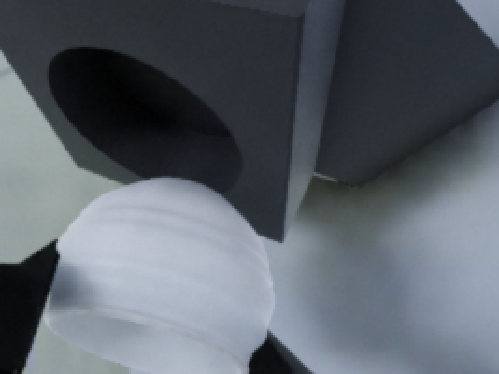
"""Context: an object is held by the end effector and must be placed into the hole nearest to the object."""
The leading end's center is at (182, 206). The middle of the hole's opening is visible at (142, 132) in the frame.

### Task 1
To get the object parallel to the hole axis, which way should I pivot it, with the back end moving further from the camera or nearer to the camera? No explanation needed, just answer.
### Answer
Further
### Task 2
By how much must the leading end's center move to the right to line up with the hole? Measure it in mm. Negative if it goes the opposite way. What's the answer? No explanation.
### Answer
-22.1
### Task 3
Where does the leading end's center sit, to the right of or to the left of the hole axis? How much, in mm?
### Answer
22.1 mm right
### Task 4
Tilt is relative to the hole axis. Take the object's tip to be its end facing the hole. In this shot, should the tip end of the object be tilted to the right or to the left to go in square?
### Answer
It should be tilted to the right.
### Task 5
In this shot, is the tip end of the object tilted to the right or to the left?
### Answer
It's tilted to the left.
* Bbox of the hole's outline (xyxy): [48, 47, 243, 194]
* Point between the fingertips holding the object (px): (154, 283)
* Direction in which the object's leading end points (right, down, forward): [0.24, -0.84, 0.49]
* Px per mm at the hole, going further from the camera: 1.5
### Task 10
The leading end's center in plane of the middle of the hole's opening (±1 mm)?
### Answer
No
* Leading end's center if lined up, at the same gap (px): (120, 169)
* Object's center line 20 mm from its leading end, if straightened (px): (152, 263)
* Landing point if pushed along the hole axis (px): (203, 169)
